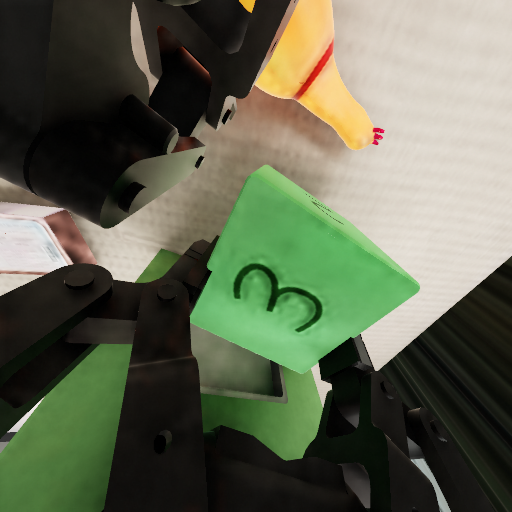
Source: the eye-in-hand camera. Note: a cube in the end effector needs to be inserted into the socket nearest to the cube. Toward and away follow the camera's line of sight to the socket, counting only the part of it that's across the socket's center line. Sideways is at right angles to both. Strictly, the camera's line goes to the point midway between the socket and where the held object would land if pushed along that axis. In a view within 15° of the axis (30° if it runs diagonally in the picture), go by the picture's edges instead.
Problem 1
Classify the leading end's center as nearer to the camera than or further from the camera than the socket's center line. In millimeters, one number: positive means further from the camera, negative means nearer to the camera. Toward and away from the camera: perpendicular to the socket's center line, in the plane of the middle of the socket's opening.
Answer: +5.7
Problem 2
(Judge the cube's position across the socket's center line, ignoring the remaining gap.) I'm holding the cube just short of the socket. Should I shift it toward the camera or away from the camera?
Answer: I should shift it toward the camera.
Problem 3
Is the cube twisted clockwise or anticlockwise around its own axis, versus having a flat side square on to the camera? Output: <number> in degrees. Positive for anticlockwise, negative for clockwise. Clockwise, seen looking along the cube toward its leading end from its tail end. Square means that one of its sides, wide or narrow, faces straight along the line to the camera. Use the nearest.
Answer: +22
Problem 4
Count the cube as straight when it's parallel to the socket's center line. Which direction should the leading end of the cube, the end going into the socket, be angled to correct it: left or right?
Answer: right
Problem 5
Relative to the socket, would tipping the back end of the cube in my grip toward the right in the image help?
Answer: No
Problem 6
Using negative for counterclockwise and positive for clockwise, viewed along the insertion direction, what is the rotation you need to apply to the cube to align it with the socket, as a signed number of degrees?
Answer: -10°
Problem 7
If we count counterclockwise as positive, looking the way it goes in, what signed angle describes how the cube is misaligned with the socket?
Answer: -10°
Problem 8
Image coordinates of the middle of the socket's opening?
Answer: (232, 332)
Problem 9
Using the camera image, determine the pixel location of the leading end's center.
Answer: (253, 301)
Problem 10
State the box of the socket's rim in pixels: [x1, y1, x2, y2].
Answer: [159, 284, 283, 397]
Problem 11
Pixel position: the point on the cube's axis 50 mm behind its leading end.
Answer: (300, 246)
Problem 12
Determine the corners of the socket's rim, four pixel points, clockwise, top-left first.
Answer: (193, 284), (269, 307), (283, 397), (159, 380)
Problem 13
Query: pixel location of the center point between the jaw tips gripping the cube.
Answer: (275, 280)
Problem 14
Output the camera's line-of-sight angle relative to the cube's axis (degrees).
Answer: 50 degrees
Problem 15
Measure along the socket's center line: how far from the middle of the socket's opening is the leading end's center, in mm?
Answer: 30.0 mm
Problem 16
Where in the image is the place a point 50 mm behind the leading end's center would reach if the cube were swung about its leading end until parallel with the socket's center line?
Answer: (295, 242)
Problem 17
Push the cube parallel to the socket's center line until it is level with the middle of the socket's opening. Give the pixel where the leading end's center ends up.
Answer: (235, 327)
